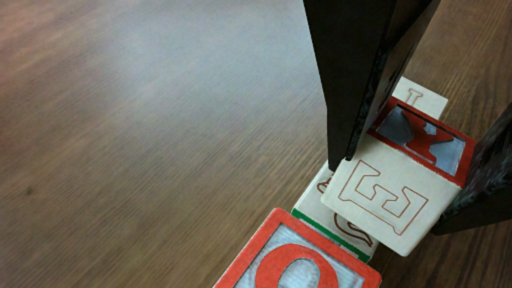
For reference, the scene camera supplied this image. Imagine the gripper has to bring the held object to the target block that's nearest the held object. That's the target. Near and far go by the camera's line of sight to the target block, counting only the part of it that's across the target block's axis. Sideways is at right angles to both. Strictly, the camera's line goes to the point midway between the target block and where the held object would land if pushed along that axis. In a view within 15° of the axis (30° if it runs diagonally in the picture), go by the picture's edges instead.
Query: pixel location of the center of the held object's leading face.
[375, 204]

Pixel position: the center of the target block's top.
[350, 199]

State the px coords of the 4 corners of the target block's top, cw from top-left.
[333, 150], [405, 193], [371, 258], [292, 207]

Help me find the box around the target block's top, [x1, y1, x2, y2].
[292, 150, 405, 258]

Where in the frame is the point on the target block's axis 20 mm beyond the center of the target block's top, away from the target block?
[370, 167]

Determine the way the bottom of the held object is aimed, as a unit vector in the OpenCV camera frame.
[-0.27, 0.75, 0.60]

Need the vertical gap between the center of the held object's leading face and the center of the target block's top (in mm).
4.7 mm

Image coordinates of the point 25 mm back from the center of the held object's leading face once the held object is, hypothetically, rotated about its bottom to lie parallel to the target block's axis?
[406, 160]

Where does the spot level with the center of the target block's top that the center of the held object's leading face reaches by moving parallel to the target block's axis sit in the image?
[370, 211]

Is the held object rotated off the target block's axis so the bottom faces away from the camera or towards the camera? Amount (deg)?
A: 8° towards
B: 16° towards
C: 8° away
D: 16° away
B

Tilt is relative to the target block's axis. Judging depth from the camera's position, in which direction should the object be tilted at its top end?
Toward the camera's position

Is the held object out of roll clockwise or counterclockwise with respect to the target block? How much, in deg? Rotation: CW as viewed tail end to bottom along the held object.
Clockwise, 1°

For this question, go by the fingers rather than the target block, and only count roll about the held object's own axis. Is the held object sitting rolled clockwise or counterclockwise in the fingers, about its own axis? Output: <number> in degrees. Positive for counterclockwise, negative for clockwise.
-1

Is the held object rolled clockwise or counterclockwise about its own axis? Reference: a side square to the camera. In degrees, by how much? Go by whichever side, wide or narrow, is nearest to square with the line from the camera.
Counterclockwise, 2°

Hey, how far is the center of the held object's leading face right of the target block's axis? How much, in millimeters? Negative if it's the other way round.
+7.4

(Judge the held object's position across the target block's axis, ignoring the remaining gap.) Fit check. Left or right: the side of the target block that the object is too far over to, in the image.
Right

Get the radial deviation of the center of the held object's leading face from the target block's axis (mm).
7.4 mm
